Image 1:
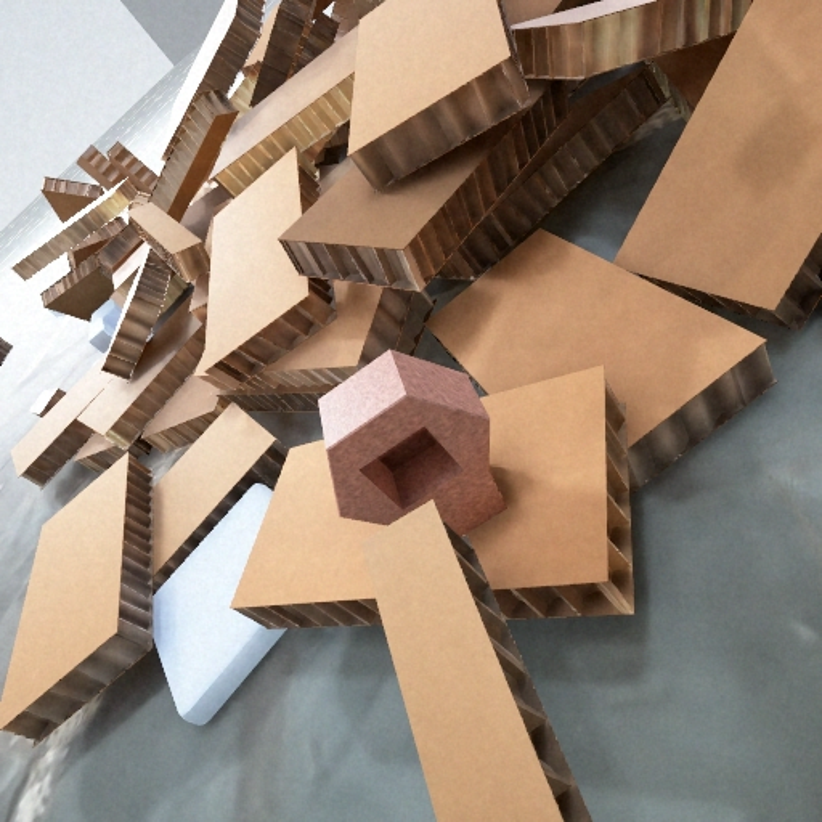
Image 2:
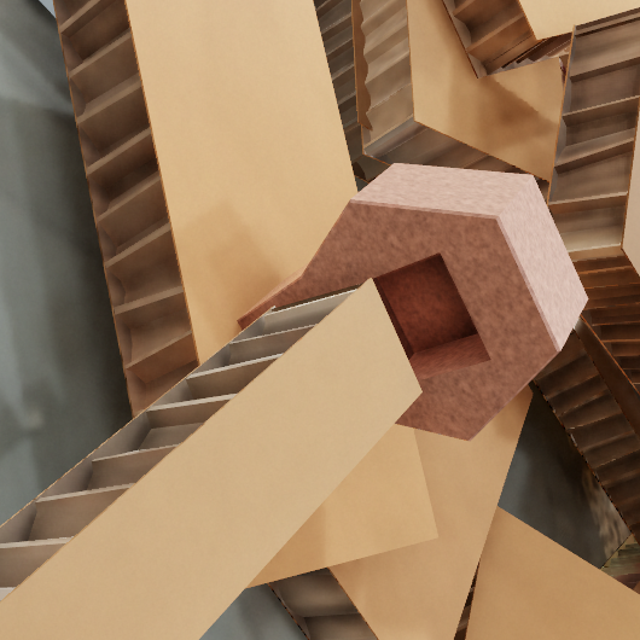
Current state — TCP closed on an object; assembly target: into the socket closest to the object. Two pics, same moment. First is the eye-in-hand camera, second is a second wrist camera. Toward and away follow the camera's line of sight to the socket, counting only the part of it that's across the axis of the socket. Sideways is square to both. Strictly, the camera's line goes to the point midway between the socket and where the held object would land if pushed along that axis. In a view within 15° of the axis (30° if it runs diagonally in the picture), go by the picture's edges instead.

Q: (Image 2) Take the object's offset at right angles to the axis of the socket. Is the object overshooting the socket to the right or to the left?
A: left
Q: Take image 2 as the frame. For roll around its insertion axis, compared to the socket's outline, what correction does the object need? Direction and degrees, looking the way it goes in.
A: Counterclockwise 3°
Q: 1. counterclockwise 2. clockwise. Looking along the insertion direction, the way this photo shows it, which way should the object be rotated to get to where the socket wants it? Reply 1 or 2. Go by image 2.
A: 1
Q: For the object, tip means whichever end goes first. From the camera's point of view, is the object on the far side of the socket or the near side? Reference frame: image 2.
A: The near side
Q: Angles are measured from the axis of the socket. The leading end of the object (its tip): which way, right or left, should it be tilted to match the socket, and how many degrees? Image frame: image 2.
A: Left, 3°
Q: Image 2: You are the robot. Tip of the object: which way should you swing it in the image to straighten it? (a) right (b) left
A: b
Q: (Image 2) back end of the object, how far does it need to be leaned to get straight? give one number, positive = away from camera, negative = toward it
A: -7°
